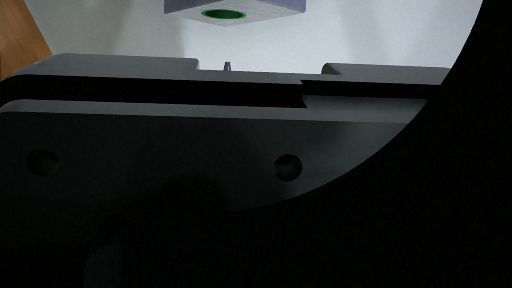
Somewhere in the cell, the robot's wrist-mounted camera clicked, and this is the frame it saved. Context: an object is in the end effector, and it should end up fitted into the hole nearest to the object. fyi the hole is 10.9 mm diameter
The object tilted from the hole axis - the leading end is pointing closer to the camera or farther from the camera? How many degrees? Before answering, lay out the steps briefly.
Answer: If it were straight, the object would be seen about 82° from end-on
It's seen about 86° from end-on
Its tail end leans 86 - 82 = 4° farther from the camera, so its leading end points closer to the camera
Answer: Closer, 4°
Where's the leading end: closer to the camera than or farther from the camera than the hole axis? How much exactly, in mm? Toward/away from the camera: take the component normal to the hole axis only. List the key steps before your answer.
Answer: Leading end at [227, 61], hole at [223, 14]
Gap along the axis ≈ 13.6 mm
Pushed straight in, it lands at [229, 13]
Its miss has a component of 1.5 px closer to the camera
Scale that way ≈ 0.77 px/mm
Offset = 1.5 / 0.77 = 1.9 mm
Answer: Closer, 1.9 mm
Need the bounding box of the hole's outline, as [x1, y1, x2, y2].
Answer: [204, 10, 242, 18]
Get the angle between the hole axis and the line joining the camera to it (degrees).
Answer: 78°
